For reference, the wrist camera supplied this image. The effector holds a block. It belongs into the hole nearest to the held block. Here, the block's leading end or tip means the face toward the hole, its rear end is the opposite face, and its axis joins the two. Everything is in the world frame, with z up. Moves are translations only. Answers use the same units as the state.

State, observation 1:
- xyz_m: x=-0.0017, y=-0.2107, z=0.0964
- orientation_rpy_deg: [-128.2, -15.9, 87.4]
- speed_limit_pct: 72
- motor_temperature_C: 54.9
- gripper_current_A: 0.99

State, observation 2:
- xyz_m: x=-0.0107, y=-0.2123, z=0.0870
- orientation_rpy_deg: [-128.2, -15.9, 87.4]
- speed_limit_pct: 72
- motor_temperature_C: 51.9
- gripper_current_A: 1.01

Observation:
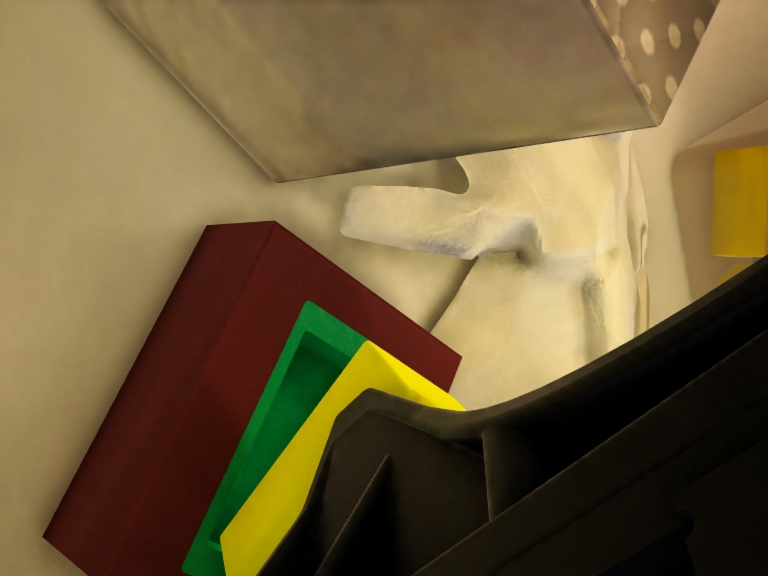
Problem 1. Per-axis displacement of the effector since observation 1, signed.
x=-0.0090, y=-0.0016, z=-0.0094
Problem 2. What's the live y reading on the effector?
-0.2123 m
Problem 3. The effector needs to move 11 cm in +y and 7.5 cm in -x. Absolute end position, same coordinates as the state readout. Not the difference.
x=-0.0857, y=-0.1023, z=0.0870
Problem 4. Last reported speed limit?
72%
